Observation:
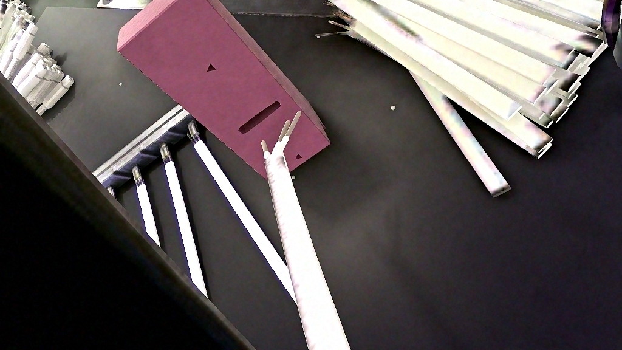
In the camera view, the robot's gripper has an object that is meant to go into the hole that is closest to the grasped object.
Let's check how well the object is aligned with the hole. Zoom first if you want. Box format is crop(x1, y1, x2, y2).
crop(80, 10, 420, 350)
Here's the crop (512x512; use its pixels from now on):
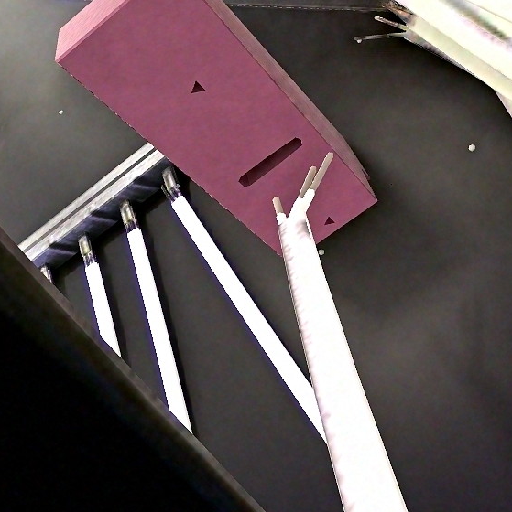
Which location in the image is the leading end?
(303, 177)
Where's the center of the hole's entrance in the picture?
(270, 162)
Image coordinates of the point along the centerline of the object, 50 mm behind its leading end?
(334, 254)
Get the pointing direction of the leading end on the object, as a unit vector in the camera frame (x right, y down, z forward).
[-0.21, -0.45, 0.87]
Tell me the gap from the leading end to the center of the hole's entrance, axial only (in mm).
24.7 mm
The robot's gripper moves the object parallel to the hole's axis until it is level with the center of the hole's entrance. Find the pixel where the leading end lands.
(286, 135)
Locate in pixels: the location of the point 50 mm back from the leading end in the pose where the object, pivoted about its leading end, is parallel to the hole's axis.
(347, 292)
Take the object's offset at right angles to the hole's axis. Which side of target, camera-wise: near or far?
Near.
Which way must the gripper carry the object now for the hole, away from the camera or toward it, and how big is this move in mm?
Away from the camera, 8.0 mm.
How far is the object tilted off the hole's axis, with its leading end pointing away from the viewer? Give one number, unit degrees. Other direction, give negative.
+14
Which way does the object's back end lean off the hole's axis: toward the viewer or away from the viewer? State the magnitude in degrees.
toward, 14°
